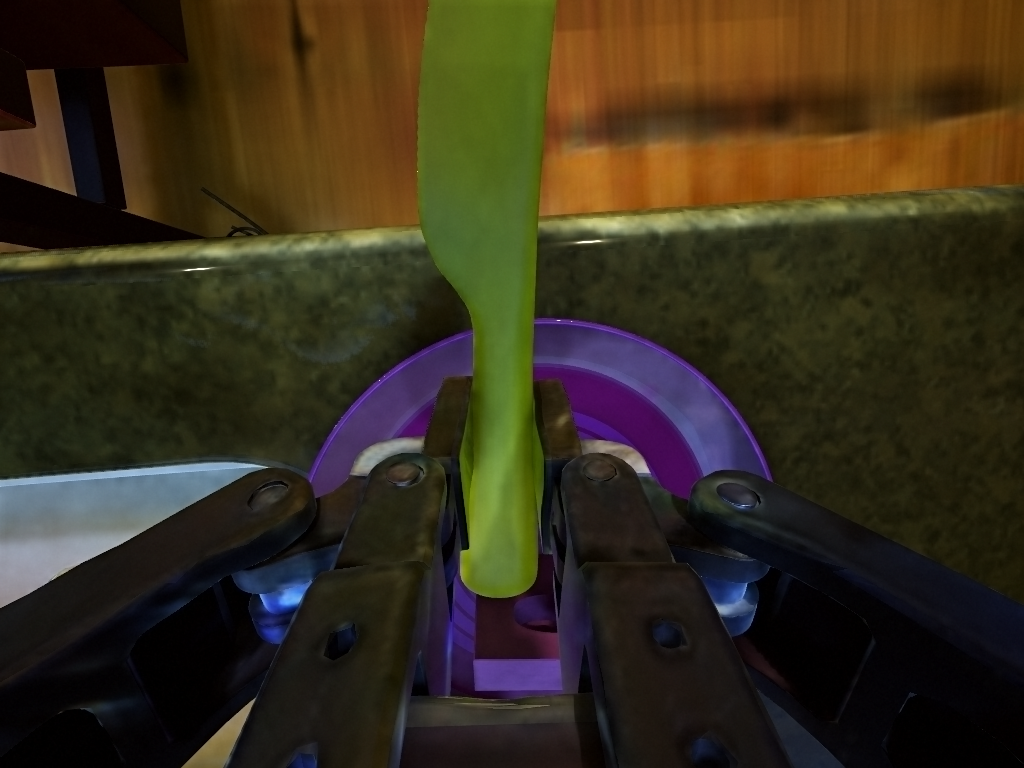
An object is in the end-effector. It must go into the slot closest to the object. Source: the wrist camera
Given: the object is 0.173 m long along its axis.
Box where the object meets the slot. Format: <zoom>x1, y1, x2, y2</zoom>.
<zoom>320, 370, 630, 680</zoom>
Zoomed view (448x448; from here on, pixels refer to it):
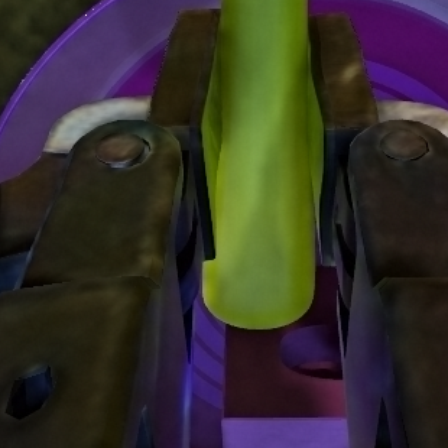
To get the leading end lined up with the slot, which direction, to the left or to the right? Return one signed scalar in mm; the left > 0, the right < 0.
-17.9
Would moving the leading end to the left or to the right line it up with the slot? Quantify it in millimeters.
17.9 mm right
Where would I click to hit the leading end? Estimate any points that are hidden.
(258, 322)
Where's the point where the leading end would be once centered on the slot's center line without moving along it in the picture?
(340, 342)
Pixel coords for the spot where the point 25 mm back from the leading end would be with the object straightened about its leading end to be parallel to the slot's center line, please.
(260, 262)
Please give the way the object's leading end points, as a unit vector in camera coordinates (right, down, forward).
[-0.03, 0.88, 0.48]
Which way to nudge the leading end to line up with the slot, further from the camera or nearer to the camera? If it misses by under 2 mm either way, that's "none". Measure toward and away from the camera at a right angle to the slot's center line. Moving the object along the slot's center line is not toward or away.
none
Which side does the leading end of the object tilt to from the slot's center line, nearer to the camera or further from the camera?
nearer
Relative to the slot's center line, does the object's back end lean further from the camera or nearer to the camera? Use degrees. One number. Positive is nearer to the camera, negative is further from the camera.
-10
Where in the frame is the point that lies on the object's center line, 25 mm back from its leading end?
(260, 241)
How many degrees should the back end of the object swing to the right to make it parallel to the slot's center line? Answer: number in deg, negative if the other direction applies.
+2
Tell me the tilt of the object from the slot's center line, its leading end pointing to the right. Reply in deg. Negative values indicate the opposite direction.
+2
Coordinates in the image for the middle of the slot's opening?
(338, 351)
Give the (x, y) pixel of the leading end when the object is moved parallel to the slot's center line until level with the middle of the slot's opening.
(257, 331)
